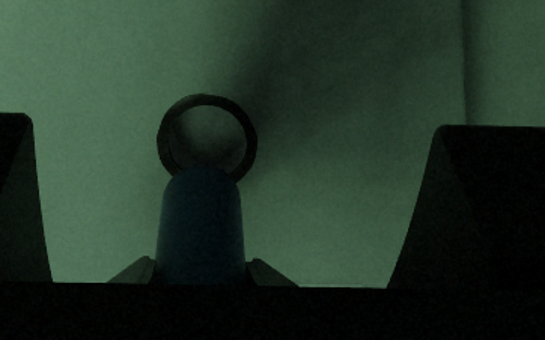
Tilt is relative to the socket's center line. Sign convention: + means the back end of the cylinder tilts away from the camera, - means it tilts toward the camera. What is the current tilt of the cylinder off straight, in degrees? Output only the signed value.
-8.2

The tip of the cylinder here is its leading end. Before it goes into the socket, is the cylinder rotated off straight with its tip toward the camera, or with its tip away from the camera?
It's rotated with its tip away from the camera.

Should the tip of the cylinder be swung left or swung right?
It should be swung right.

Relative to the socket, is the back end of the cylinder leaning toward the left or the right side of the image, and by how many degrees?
Toward the right side, 4.0 degrees

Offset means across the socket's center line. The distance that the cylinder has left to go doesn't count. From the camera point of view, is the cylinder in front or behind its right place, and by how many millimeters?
Behind, 5.3 mm
